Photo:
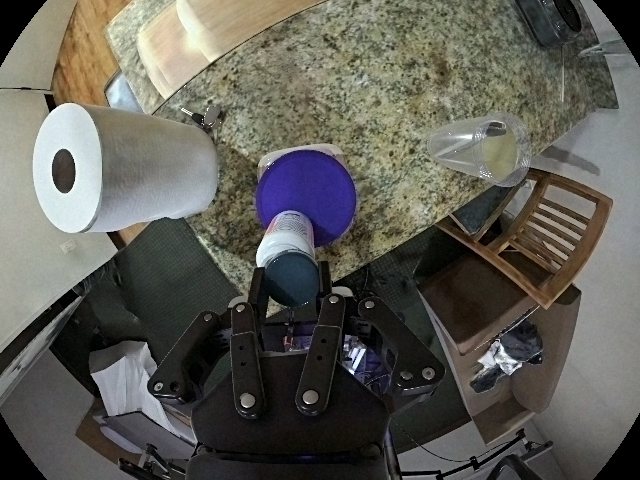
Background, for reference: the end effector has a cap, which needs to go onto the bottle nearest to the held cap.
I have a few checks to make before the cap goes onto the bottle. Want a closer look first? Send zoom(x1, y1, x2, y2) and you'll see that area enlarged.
zoom(220, 180, 360, 320)
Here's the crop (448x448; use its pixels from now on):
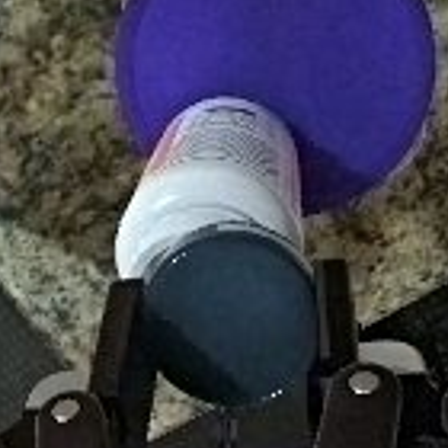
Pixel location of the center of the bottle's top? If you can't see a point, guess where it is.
[200, 300]
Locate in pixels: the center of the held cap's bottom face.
[235, 304]
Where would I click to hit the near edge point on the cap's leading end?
[248, 221]
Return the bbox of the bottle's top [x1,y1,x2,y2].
[125, 230, 277, 365]
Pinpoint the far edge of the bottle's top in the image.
[192, 364]
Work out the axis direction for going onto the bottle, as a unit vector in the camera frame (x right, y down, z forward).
[-0.05, -0.35, 0.94]
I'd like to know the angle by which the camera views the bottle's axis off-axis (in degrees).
29°
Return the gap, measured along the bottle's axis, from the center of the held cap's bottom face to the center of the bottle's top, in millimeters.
10.1 mm
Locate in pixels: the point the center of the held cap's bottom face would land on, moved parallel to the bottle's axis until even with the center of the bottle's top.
[237, 284]
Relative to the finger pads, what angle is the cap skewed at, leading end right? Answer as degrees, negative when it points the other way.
0
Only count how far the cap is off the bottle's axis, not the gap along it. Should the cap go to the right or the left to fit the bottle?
It should go to the left.
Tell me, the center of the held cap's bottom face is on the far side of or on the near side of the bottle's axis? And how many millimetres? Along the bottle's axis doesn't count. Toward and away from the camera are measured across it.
near side, 5.8 mm
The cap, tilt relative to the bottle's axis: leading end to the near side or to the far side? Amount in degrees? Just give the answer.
far side, 8°
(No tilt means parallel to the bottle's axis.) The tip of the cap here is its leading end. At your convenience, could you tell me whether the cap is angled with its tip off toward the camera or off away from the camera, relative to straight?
Away
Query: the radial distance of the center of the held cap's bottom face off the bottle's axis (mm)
10.0 mm
